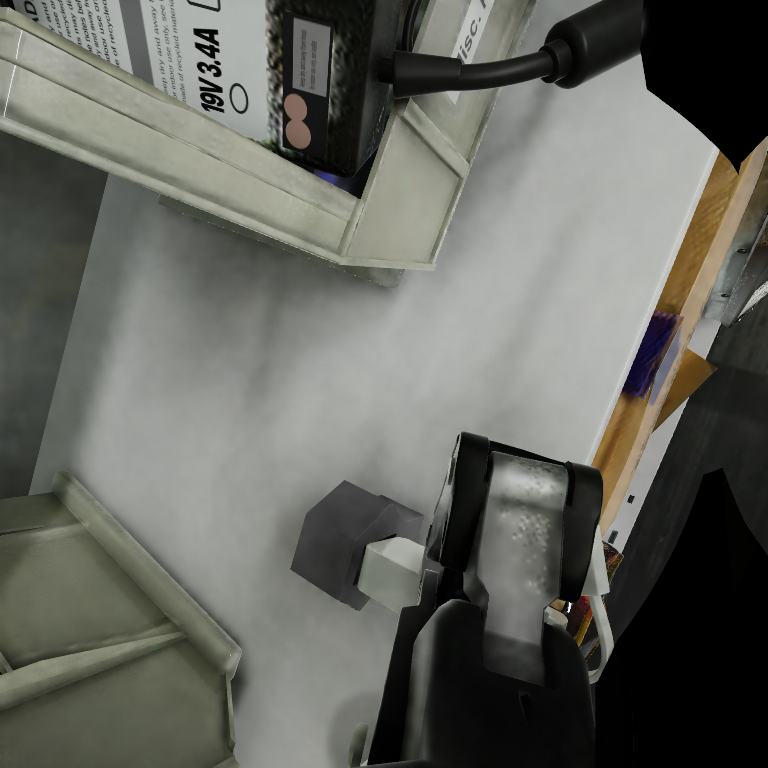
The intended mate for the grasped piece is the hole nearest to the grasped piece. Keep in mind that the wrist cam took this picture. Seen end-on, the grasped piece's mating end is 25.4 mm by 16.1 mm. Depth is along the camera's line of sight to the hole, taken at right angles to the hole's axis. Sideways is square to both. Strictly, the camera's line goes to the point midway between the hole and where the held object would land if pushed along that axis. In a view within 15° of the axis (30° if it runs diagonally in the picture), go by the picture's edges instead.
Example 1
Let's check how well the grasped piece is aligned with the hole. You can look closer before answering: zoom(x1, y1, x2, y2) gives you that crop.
zoom(280, 480, 450, 650)
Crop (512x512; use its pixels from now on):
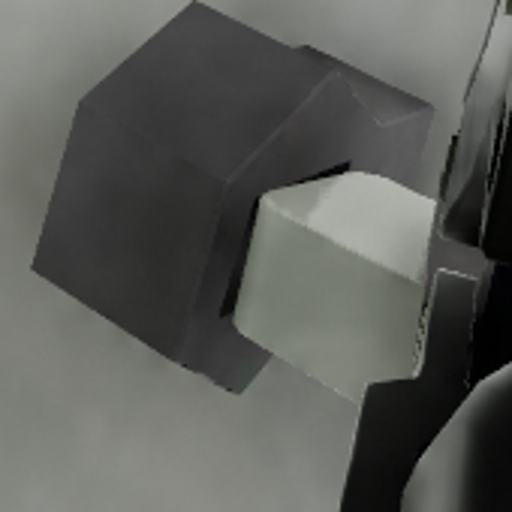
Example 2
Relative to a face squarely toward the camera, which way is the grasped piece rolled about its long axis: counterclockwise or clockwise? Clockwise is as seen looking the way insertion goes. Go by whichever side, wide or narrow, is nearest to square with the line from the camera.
Counterclockwise
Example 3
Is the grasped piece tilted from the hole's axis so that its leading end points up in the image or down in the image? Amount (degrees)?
1° down
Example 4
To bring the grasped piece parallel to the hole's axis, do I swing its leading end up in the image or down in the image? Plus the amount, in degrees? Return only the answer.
1° up
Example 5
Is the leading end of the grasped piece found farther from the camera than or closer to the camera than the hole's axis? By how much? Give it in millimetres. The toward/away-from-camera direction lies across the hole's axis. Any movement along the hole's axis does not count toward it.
13.3 mm closer
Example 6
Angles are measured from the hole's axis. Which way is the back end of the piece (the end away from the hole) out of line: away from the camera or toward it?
Toward it
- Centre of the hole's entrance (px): (288,235)
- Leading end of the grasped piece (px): (294,239)
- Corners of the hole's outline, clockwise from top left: (254,197), (352,159), (319,269), (217,320)
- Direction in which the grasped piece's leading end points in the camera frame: [-0.76, -0.19, 0.62]
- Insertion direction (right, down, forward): [-0.82, -0.28, 0.50]
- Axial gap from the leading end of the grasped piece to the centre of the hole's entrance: 6.7 mm
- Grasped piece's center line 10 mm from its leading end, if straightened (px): (359,276)
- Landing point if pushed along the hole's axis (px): (252,216)
